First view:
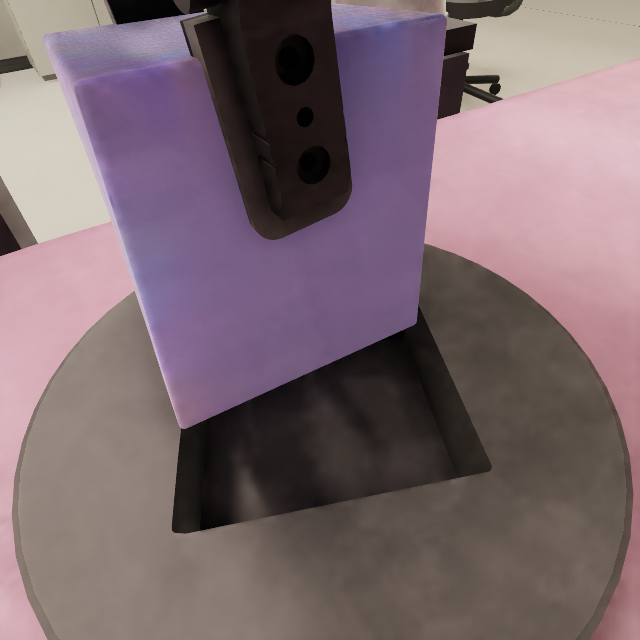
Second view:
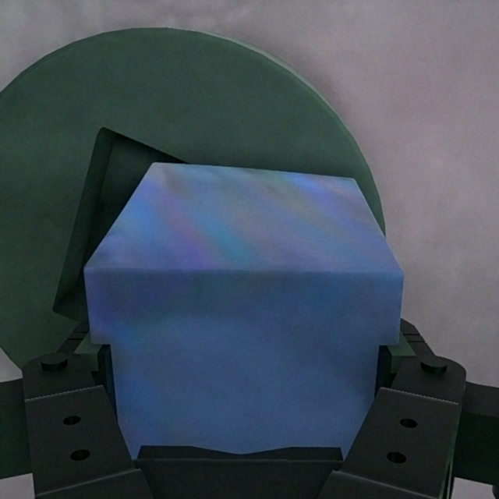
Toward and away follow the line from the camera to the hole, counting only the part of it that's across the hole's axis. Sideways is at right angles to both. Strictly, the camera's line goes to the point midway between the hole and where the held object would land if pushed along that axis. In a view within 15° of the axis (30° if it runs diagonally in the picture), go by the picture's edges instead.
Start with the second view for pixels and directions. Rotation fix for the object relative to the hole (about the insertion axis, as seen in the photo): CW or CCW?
CW

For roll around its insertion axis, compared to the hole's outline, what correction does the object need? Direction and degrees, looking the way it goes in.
Clockwise 19°

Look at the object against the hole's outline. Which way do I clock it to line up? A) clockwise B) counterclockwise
A

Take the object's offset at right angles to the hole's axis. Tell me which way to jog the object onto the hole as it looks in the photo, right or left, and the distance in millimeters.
Left, 29 millimeters

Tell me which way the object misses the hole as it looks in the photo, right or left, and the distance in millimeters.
Right, 29 millimeters

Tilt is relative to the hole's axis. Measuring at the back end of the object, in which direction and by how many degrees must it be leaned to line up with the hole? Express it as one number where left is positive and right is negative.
+4°

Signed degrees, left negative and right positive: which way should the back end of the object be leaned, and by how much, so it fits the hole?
-4°

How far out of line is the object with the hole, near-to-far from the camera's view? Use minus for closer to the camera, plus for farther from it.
-12 mm
